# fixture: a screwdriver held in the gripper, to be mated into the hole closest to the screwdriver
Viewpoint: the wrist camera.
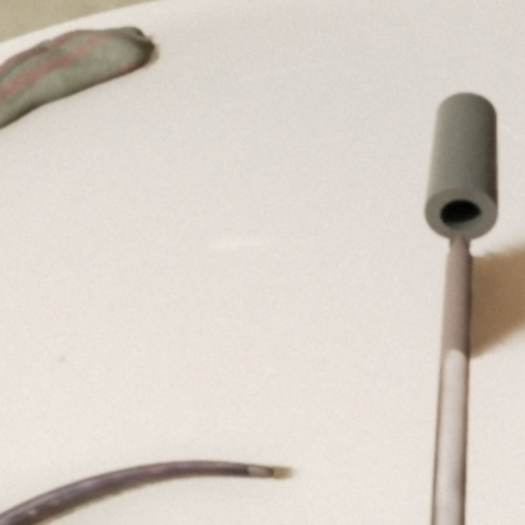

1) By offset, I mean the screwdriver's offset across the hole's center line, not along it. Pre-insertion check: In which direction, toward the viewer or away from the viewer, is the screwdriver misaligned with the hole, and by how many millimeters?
Away from the viewer, 3.7 mm

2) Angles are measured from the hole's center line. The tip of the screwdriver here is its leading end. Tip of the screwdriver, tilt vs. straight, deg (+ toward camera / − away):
-2°

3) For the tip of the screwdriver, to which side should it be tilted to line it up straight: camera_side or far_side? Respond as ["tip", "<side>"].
["tip", "camera_side"]

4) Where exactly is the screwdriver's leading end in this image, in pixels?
(460, 237)

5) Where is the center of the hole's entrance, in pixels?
(461, 215)

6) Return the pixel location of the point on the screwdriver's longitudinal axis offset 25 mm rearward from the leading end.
(456, 309)

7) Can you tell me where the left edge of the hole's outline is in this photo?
(439, 214)

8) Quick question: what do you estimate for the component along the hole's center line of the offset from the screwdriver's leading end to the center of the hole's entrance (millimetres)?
4.1

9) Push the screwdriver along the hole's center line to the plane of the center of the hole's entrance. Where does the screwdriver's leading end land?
(460, 226)

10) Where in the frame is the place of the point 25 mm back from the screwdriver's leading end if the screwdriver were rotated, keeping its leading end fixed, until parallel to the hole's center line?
(456, 312)
